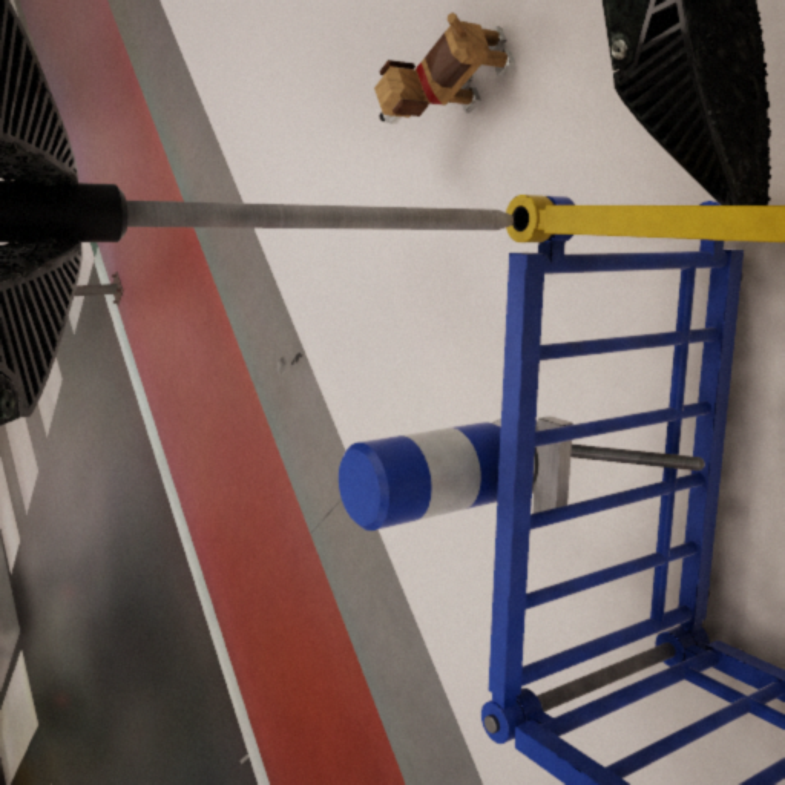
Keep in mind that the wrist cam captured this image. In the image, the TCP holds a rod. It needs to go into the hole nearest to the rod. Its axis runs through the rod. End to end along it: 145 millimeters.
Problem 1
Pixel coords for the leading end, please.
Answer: (510,220)
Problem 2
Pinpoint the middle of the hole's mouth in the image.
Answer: (520,218)
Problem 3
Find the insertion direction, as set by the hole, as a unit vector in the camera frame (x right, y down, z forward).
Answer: [0.82, -0.10, 0.56]
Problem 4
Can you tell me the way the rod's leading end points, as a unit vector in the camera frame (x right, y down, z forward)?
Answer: [0.87, -0.08, 0.48]
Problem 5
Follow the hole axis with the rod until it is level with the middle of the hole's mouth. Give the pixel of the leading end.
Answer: (525,220)
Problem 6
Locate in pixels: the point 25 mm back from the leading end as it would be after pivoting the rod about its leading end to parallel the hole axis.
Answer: (442,219)
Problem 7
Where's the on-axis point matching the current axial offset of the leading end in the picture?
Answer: (504,218)
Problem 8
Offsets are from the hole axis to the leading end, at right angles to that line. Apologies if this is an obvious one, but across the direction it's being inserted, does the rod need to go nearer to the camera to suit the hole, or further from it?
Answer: further
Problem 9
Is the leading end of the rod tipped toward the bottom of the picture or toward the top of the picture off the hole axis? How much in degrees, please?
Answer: 0.4° down
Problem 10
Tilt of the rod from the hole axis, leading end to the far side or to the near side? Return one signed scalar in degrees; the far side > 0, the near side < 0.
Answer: -5.5
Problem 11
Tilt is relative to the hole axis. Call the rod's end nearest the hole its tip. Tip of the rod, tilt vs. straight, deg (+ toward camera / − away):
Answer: 5.5°
